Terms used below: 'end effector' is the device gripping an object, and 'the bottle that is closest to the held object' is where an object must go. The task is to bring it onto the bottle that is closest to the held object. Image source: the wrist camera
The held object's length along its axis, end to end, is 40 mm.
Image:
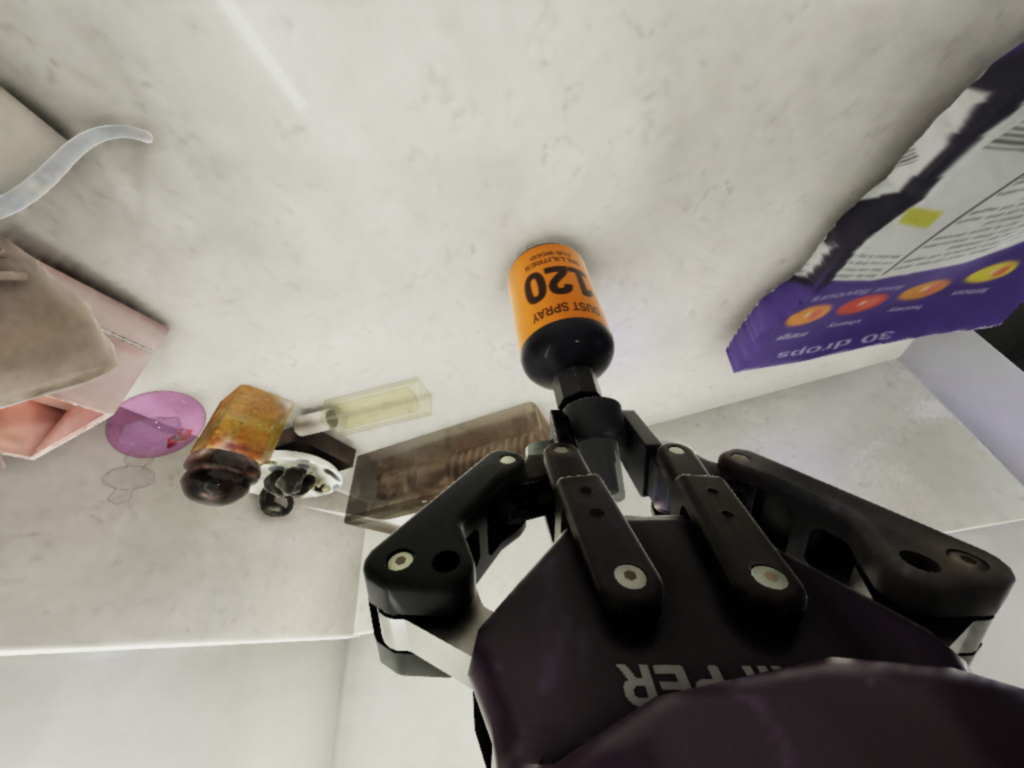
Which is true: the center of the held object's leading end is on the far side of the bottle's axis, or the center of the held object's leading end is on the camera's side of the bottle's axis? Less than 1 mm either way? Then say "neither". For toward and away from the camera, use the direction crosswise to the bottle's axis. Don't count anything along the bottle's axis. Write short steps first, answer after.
Leading end at (591, 409), bottle at (580, 403)
Gap along the axis ≈ 3.0 mm
Pushed straight on, it lands at (589, 403)
Its miss has a component of 2.1 px away from the camera
Scale that way ≈ 1.12 px/mm
Offset = 2.1 / 1.12 = 1.9 mm
Final answer: Far side
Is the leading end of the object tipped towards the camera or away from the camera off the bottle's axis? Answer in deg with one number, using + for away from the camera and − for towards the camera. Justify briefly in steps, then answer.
Leading end at (591, 409)
30 mm back along its center line: (600, 475)
If it were straight, that would be at (609, 472)
The difference has a component of 1.9 px away from the camera
At about 0.86 px/mm, that's 1.9 / 0.86 = 2.2 mm
Its rear end leans asin(2.2 / 30) = 4° that way, so its leading end points towards the camera
Final answer: -4
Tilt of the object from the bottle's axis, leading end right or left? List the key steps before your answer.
Leading end at (591, 409)
30 mm back along its center line: (600, 475)
If it were straight, that would be at (609, 472)
The difference has a component of 9.5 px left
At about 2.51 px/mm, that's 9.5 / 2.51 = 3.8 mm
Its rear end leans asin(3.8 / 30) = 7° that way, so its leading end points right
Final answer: Right
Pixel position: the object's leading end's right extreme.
(620, 405)
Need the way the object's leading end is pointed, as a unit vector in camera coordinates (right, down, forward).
[-0.02, -0.87, 0.50]
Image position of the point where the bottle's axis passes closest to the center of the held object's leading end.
(581, 409)
